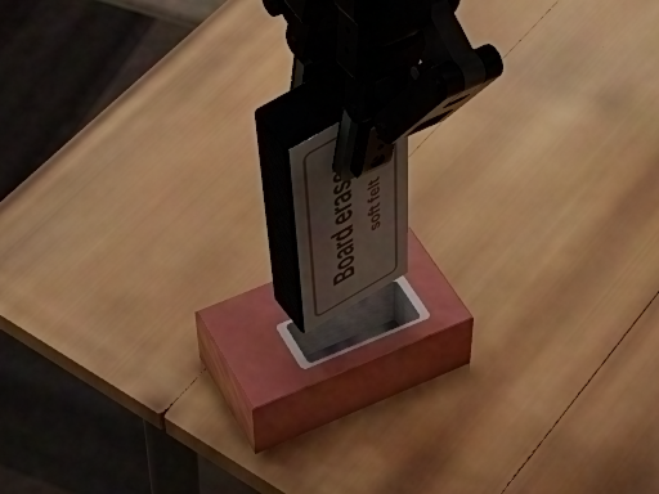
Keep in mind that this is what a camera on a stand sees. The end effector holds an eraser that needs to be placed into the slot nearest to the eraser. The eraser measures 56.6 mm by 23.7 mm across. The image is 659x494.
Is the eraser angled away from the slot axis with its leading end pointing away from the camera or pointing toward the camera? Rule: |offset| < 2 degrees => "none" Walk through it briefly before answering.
Leading end at (341, 286)
50 mm back along its center line: (338, 221)
If it were straight, that would be at (341, 211)
The difference has a component of 9.5 px toward the camera
At about 1.81 px/mm, that's 9.5 / 1.81 = 5.2 mm
Its tail end leans asin(5.2 / 50) = 6° that way, so its leading end points away from the camera
Final answer: away
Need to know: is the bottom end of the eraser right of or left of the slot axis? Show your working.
Leading end at (341, 286), slot at (353, 321)
Gap along the axis ≈ 35.6 mm
Pushed straight in, it lands at (342, 334)
Its miss has a component of 11.3 px left
Scale that way ≈ 2.2 px/mm
Offset = 11.3 / 2.2 = 5.1 mm
Final answer: left
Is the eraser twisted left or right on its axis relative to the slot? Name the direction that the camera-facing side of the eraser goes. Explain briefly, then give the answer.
Across its leading end, its midline runs from (288, 317) to (394, 255)
Matched to the slot, that would run from (284, 311) to (398, 260)
So it's rolled about 7° right
Final answer: right
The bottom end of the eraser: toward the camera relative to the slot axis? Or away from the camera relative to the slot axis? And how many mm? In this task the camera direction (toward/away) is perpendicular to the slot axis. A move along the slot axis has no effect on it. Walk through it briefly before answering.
Leading end at (341, 286), slot at (353, 321)
Gap along the axis ≈ 35.6 mm
Pushed straight in, it lands at (342, 334)
Its miss has a component of 13.5 px toward the camera
Scale that way ≈ 1.75 px/mm
Offset = 13.5 / 1.75 = 7.7 mm
Final answer: toward, 7.7 mm
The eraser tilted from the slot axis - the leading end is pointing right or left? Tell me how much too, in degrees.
right, 1 degree
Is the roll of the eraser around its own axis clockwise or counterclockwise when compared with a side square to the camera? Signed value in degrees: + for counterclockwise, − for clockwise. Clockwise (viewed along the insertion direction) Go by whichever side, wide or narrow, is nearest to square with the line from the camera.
32
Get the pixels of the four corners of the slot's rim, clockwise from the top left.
(285, 325), (396, 280), (421, 317), (309, 363)
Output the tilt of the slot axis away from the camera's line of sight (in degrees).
37 degrees
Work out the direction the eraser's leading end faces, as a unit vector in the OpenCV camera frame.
[0.03, 0.56, 0.83]
